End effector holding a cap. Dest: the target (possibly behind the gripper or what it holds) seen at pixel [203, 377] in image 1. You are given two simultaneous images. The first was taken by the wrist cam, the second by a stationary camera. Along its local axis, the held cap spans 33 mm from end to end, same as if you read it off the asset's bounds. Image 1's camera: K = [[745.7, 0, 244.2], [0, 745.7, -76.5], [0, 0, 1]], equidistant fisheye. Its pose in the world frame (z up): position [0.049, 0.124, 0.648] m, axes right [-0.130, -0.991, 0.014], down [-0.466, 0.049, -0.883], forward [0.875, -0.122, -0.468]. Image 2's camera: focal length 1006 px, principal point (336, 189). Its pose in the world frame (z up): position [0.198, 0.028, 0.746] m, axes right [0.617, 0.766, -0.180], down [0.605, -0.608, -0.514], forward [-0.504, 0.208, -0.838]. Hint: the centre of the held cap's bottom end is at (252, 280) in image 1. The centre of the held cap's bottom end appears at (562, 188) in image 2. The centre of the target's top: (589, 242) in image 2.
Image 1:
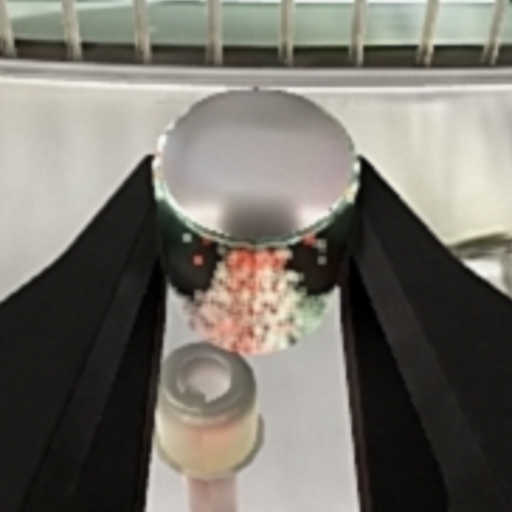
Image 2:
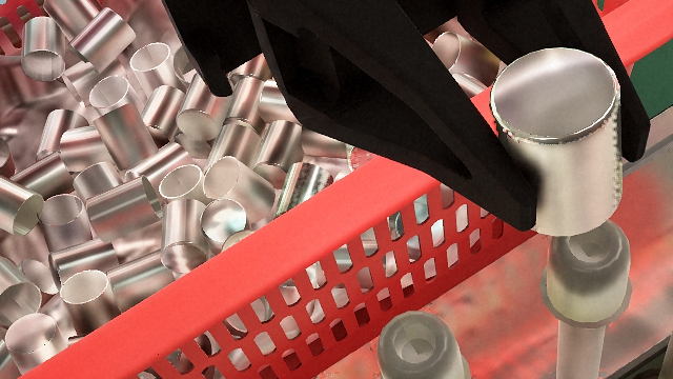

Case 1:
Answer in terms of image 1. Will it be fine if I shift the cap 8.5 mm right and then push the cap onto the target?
Not yet. That move goes the wrong way. Swing the cap's tail end 7° away from the camera, pivoting on its leading end. Shift the cap 8.5 mm left. Then slide it straight on.
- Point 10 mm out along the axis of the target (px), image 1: (202, 353)
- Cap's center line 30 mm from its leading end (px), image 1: (256, 168)
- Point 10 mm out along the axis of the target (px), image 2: (590, 223)
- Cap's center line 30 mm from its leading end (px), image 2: (553, 98)
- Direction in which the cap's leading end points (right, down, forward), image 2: [0.23, 0.60, 0.77]
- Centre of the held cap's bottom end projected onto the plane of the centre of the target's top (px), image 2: (561, 260)
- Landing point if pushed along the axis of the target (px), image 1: (248, 379)
